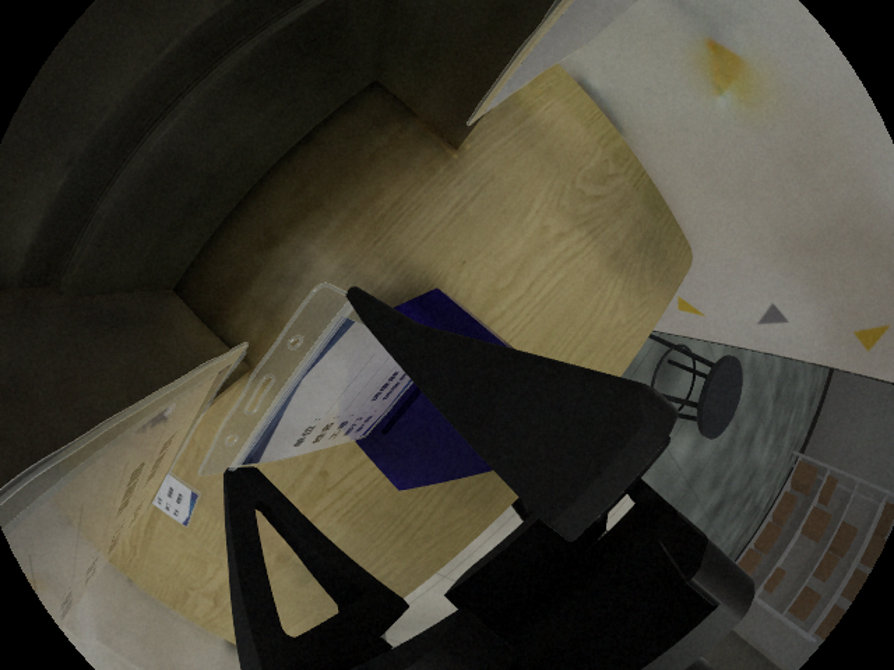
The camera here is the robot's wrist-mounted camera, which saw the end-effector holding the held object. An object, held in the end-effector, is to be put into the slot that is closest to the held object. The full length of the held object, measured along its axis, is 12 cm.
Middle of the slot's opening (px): (416, 393)
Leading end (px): (404, 392)
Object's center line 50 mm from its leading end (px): (363, 393)
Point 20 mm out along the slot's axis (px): (401, 394)
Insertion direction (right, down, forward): [0.35, 0.12, 0.93]
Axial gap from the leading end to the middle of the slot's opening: 25.5 mm
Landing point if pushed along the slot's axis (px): (422, 391)
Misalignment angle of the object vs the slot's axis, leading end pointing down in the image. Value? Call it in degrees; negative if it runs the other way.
1
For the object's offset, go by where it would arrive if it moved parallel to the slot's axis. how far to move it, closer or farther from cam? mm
farther, 4.6 mm
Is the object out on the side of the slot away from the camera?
No
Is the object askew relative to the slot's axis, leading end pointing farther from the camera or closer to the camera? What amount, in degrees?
Farther, 7 degrees
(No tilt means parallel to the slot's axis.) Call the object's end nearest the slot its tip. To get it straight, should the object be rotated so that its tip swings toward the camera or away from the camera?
Toward the camera
